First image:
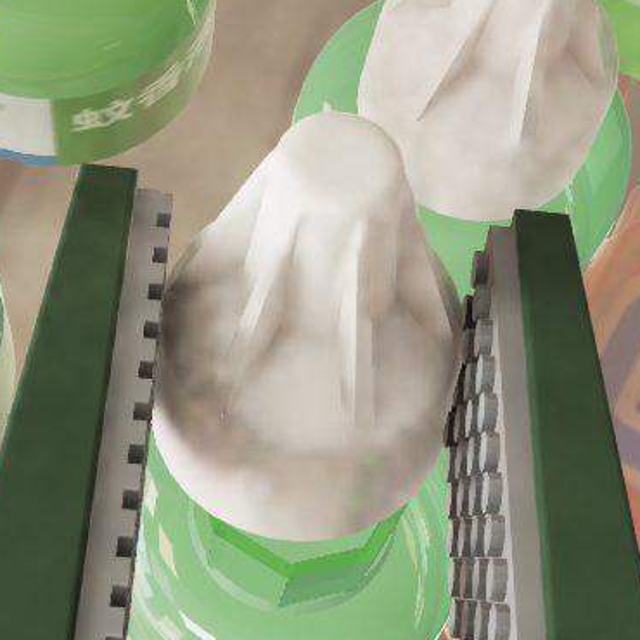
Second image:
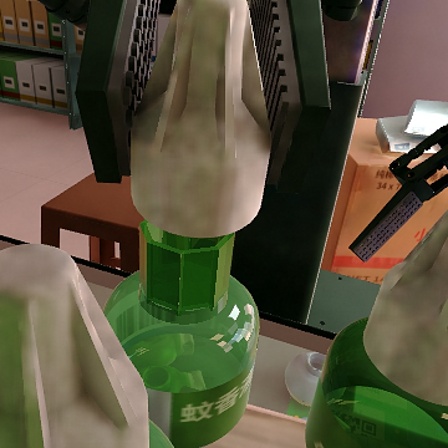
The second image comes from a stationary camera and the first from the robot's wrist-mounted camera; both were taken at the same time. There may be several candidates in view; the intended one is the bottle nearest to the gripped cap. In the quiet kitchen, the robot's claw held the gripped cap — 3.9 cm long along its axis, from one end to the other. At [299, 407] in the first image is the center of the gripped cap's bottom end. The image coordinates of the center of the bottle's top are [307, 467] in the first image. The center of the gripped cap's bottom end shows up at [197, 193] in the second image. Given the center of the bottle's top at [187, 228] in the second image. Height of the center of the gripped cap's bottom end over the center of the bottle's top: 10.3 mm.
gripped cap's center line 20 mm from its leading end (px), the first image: [318, 292]
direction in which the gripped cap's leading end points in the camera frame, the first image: [-0.14, 0.55, 0.82]
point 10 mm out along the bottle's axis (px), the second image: [189, 188]
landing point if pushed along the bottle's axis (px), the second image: [194, 235]
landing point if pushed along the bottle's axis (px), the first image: [291, 435]

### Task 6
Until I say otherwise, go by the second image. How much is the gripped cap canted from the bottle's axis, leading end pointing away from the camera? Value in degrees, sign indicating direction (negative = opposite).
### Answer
+14

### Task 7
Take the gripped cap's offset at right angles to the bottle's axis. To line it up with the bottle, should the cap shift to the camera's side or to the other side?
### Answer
the other side

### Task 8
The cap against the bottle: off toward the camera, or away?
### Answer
toward the camera

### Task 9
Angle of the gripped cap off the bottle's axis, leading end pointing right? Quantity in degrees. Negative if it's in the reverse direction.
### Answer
-1
